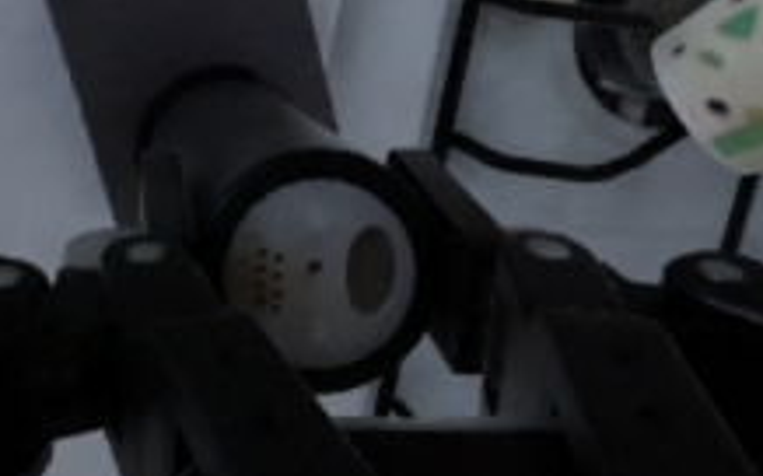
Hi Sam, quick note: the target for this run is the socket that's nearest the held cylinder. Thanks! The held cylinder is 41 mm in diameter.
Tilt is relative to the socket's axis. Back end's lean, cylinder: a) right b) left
b
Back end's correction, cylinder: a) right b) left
a
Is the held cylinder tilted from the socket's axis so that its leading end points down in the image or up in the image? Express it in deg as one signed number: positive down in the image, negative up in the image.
9
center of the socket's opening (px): [220, 148]
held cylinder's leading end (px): [229, 161]
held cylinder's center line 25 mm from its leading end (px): [244, 183]
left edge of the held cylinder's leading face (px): [147, 162]
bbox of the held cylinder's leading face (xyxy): [147, 79, 310, 242]
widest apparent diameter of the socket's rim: 174 px
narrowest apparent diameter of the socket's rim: 160 px
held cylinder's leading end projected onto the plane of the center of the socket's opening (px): [224, 155]
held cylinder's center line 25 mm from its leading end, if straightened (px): [258, 199]
